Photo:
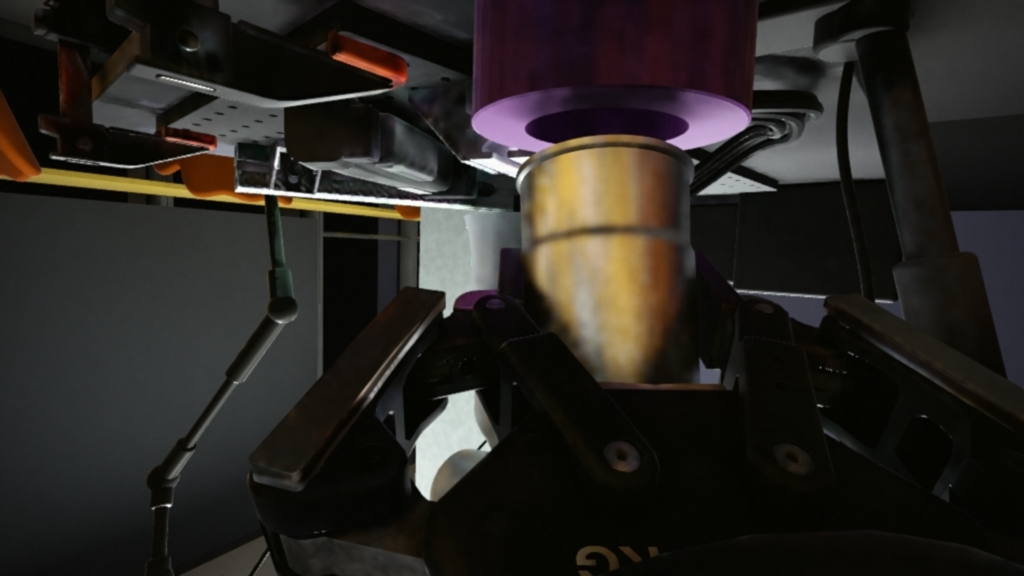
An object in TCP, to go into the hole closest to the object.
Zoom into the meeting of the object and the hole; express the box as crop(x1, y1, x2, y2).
crop(340, 0, 890, 550)
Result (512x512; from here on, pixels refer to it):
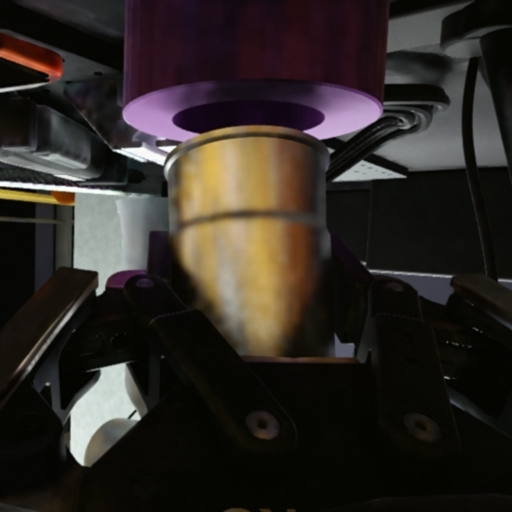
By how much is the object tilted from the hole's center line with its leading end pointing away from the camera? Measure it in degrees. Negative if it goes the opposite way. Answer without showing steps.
16
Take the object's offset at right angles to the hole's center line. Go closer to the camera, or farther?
Farther.
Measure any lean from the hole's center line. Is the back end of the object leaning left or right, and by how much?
Right, 3°
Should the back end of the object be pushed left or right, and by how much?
Left, 3°
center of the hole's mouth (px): [246, 121]
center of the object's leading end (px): [244, 167]
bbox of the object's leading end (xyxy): [163, 125, 329, 196]
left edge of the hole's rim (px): [172, 122]
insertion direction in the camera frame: [0.03, -1.00, -0.07]
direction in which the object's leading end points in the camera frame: [0.02, -0.98, 0.22]
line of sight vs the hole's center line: 76°
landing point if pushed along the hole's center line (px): [246, 109]
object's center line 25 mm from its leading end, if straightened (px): [241, 237]
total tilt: 17°
